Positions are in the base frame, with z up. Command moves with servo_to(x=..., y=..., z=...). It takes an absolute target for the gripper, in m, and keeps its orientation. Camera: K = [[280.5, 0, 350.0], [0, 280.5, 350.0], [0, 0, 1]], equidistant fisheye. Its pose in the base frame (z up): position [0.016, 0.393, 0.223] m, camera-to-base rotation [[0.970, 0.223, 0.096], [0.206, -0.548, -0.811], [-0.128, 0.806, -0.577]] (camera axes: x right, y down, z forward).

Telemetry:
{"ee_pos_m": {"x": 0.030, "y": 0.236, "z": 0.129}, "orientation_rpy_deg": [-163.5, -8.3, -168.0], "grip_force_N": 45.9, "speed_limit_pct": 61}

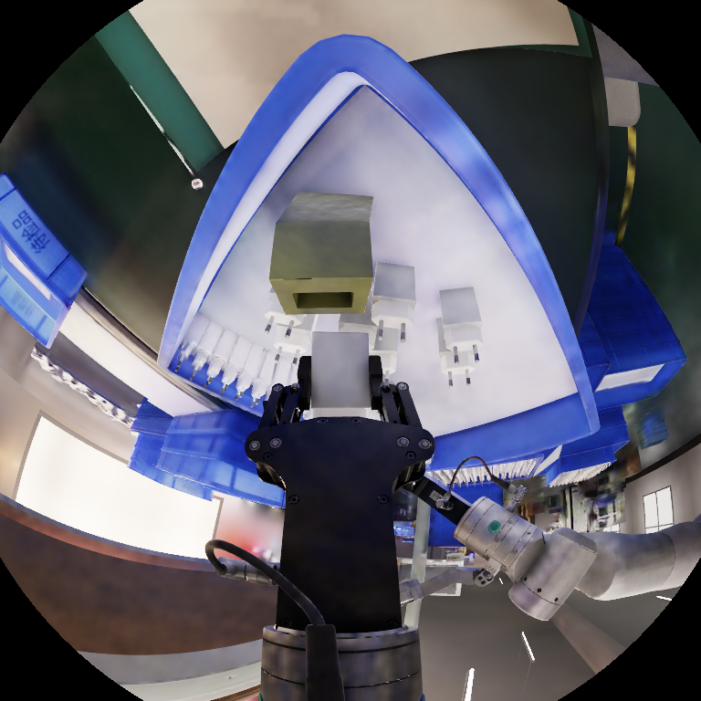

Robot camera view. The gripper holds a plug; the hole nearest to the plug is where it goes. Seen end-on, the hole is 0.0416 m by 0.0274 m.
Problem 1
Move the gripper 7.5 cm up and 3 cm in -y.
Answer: servo_to(x=0.030, y=0.206, z=0.204)
